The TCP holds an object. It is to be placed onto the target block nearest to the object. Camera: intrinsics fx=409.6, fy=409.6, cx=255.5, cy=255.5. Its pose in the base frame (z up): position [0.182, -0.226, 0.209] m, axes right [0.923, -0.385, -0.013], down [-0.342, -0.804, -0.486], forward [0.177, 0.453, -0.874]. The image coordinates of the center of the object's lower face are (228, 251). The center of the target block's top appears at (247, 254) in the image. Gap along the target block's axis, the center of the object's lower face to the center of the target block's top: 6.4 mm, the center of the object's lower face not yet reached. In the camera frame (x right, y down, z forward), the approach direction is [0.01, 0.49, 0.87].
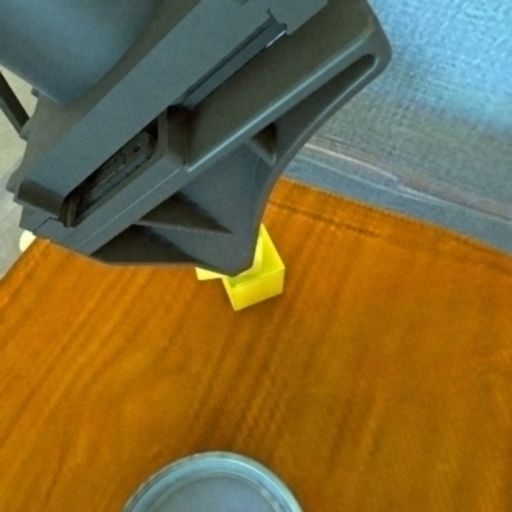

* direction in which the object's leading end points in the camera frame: [0.01, 0.55, 0.83]
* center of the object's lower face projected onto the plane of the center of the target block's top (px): (229, 258)

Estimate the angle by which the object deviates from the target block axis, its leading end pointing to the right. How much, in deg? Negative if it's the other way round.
-1

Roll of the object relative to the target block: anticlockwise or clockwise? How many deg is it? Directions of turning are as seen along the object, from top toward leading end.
clockwise, 15 degrees

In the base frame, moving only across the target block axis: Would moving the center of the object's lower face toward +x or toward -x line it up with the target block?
+x

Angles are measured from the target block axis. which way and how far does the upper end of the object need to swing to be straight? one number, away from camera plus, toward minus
-4°

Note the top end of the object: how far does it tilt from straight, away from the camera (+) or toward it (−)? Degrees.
4°

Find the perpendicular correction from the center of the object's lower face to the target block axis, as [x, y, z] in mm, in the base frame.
[9.4, -1.5, 0.0]

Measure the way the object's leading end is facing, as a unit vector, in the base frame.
[-0.03, -0.07, -1.00]

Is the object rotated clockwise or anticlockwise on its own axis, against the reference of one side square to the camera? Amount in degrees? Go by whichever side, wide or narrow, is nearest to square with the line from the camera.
0 degrees

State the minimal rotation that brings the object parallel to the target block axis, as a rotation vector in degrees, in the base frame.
[4, -2, 0]
